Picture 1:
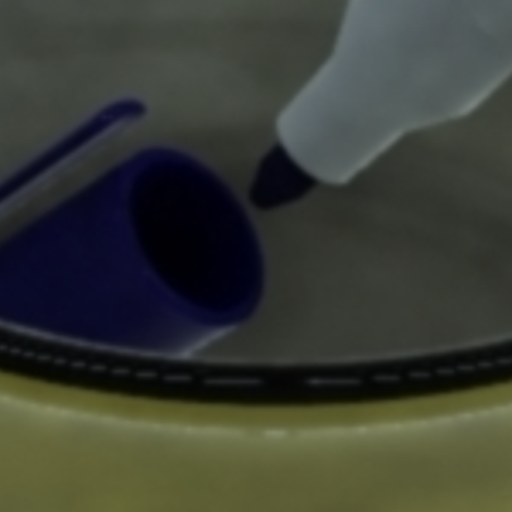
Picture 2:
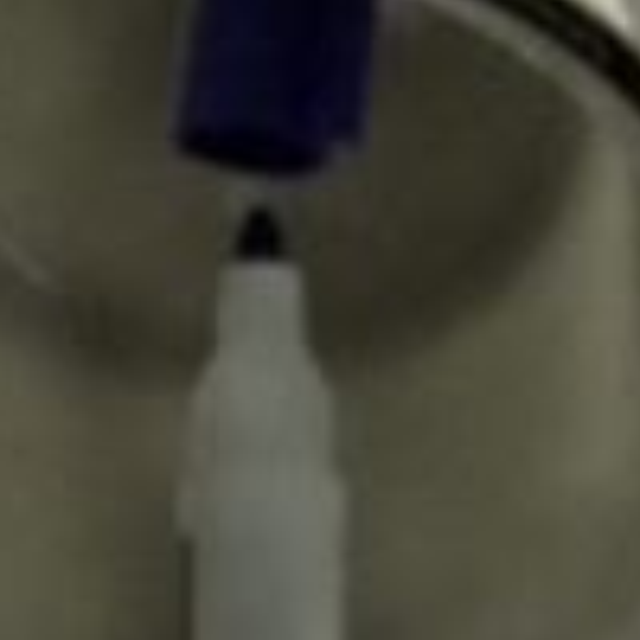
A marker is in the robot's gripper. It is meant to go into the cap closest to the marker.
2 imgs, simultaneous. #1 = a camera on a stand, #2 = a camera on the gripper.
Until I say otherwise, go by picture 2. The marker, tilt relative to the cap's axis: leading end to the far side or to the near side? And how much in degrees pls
Far side, 7°
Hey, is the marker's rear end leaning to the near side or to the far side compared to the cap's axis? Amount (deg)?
Near side, 7°
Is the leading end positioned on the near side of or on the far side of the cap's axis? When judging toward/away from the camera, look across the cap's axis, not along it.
Far side
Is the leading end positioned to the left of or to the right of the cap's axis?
Right
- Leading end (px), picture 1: [255, 203]
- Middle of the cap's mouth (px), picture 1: [194, 235]
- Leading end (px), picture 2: [259, 204]
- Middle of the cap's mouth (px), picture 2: [248, 151]
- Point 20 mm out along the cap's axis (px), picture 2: [220, 347]
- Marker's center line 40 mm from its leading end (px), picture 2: [262, 606]
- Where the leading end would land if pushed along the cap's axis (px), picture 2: [265, 160]
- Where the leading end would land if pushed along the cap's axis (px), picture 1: [213, 229]
